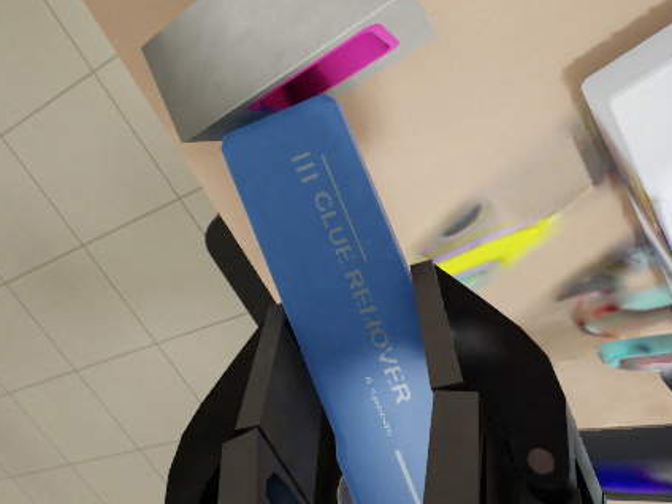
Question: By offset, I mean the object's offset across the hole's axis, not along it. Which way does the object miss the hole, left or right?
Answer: left
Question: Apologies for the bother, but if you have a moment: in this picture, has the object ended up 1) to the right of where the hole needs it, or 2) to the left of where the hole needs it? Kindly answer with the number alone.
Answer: 2
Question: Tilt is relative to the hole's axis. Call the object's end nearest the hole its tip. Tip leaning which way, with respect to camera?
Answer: Toward the camera.
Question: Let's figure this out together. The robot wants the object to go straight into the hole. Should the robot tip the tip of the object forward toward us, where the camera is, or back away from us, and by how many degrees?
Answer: Back away from us, 10 degrees.
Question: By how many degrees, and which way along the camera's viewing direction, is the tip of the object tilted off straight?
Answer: 10° toward the camera
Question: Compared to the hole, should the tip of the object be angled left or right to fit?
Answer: Left.
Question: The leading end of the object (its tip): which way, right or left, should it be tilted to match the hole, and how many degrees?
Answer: Left, 5°
